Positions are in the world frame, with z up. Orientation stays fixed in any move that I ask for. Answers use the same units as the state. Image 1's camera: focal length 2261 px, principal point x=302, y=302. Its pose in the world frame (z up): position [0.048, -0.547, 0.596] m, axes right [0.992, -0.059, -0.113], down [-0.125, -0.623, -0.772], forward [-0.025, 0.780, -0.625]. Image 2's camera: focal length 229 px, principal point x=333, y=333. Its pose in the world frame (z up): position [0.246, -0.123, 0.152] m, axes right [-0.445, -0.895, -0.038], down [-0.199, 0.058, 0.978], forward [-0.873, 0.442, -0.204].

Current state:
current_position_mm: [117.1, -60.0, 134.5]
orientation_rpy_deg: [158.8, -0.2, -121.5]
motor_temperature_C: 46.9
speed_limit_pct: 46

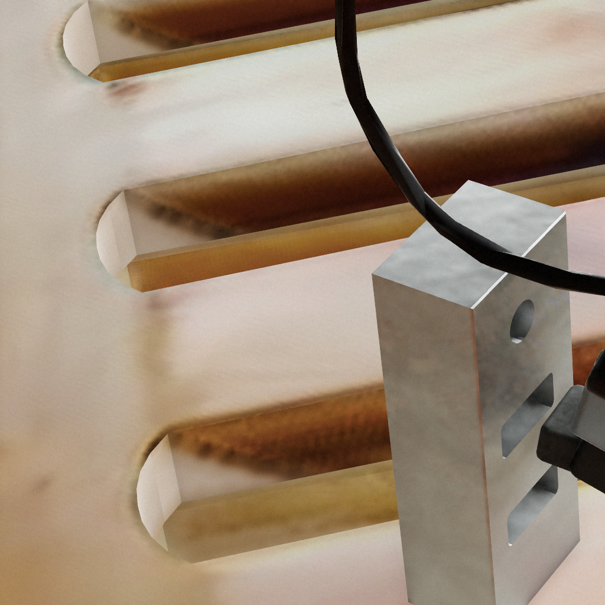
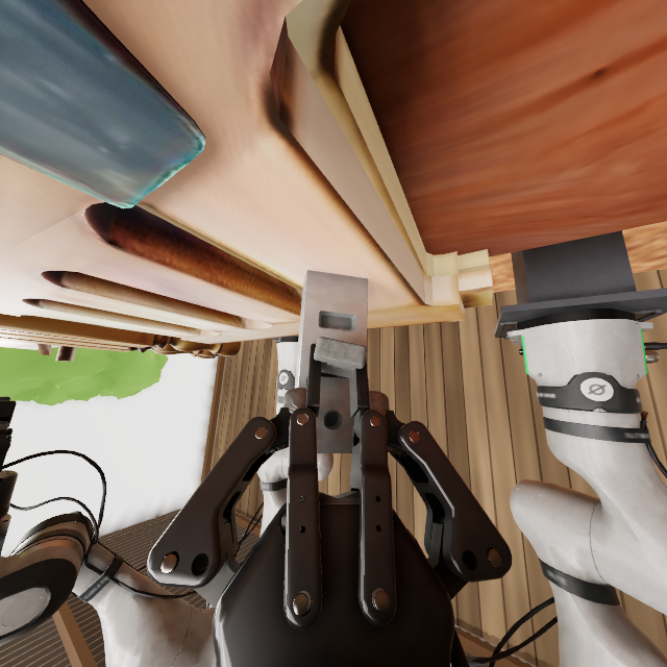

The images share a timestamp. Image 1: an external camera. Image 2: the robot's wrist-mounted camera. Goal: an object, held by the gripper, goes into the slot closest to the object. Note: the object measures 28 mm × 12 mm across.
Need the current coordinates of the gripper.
[117.1, -60.0, 134.5]

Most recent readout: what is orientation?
[158.8, -0.2, -121.5]

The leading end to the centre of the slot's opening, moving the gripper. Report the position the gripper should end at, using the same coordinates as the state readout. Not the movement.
[109.9, -57.6, 135.2]
